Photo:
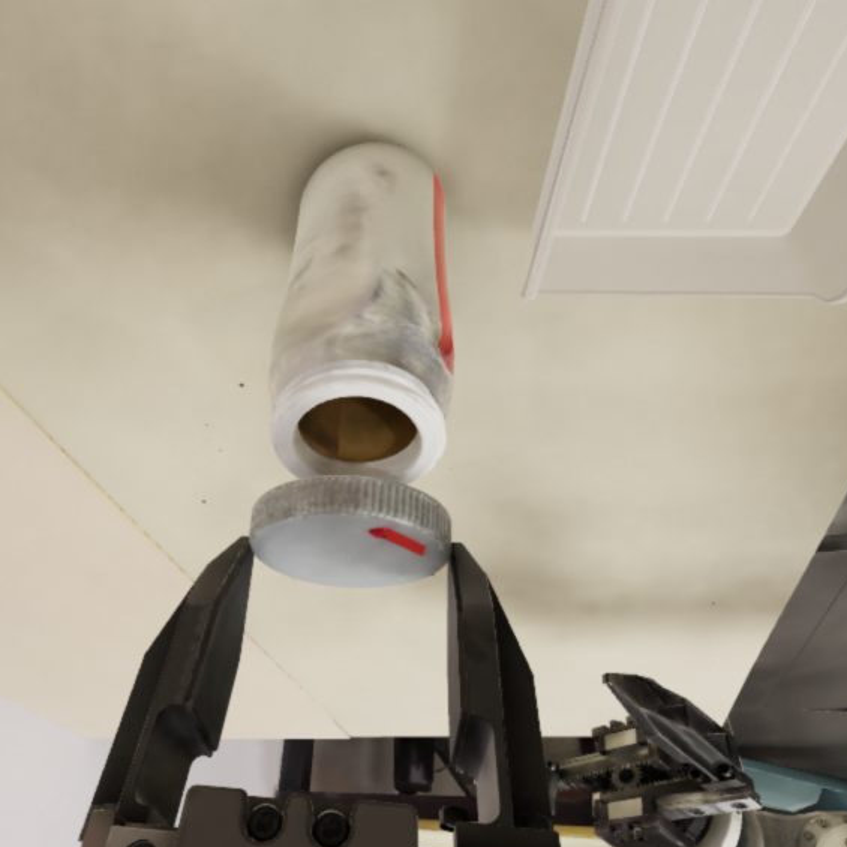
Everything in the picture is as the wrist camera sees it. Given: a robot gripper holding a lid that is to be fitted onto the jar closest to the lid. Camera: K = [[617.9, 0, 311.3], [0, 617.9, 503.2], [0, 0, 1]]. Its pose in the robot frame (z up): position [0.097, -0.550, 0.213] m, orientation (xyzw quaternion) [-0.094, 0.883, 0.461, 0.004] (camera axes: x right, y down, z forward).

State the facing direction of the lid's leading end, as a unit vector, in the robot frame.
[0.04, -0.15, -0.99]
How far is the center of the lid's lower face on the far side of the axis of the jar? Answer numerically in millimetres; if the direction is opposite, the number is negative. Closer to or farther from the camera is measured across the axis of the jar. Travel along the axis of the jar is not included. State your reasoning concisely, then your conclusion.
Leading end at (350, 522), jar at (355, 446)
Gap along the axis ≈ 16.2 mm
Pushed straight on, it lands at (353, 473)
Its miss has a component of 27.5 px away from the camera
Scale that way ≈ 2.42 px/mm
Offset = 27.5 / 2.42 = 11.4 mm
Answer: 11.4
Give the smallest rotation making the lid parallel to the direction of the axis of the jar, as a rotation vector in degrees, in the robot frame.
[9, 2, 0]
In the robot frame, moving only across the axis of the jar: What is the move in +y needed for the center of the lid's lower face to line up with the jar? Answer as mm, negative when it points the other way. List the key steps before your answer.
Move right ≈ -0.1 mm, along [-0.98, -0.17, 0.00]
Move away from the camera ≈ -11.4 mm, along [-0.17, 0.98, 0.00]
y: -0.1 × -0.17 + -11.4 × 0.98 = -11.2 mm
Answer: -11.2
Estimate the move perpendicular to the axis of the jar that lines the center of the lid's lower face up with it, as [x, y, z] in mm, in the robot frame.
[2.1, -11.2, 0.0]
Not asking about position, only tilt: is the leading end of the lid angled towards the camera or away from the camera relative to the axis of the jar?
Towards
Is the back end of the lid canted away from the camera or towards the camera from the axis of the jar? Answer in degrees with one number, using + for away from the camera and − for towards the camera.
9
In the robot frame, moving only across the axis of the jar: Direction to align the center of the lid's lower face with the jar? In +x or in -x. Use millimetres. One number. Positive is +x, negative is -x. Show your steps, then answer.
Move right ≈ -0.1 mm, along [-0.98, -0.17, 0.00]
Move away from the camera ≈ -11.4 mm, along [-0.17, 0.98, 0.00]
x: -0.1 × -0.98 + -11.4 × -0.17 = 2.0 mm
Answer: 2.0
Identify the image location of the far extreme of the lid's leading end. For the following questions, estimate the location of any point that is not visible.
(347, 559)
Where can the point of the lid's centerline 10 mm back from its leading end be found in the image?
(348, 559)
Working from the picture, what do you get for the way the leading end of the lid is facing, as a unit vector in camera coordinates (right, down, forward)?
[0.08, -0.89, 0.45]
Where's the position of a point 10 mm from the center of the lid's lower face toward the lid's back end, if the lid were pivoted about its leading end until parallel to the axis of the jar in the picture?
(348, 556)
